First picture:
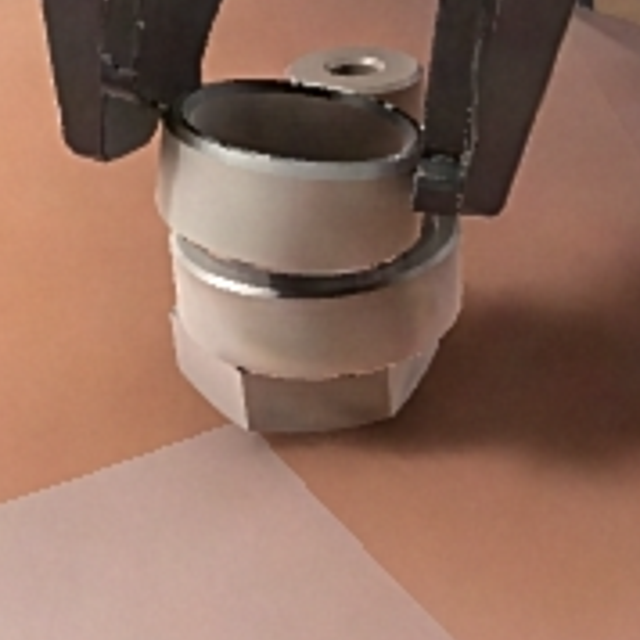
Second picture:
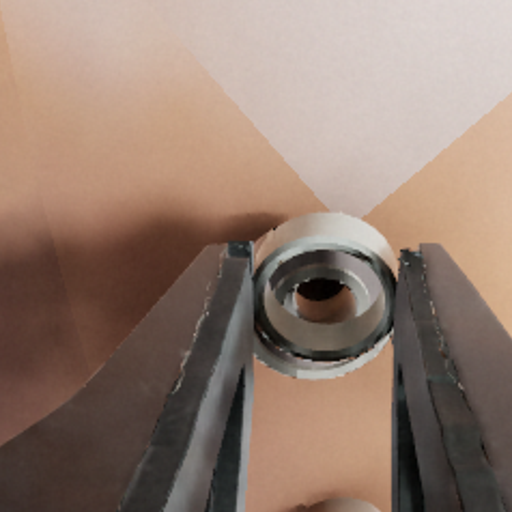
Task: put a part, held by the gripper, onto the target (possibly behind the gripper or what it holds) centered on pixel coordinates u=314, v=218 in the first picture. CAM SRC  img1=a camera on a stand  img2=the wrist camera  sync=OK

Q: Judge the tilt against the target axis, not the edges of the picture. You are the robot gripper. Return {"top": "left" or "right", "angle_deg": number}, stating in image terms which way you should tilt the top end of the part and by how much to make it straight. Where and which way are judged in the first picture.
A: {"top": "left", "angle_deg": 10}
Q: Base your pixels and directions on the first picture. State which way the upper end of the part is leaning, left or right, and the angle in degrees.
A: Right, 10 degrees
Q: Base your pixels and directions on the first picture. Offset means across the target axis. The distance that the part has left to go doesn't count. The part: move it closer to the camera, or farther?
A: Farther
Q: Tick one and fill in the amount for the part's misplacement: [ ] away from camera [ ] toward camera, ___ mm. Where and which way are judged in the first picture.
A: Toward camera, 7.4 mm
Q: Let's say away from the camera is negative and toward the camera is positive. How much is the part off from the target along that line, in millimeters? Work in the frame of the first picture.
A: +7.4 mm
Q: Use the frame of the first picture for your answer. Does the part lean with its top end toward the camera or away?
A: away
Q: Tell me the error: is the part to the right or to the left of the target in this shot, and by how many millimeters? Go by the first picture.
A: To the left, 1.8 millimeters
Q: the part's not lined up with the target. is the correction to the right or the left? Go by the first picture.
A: to the right
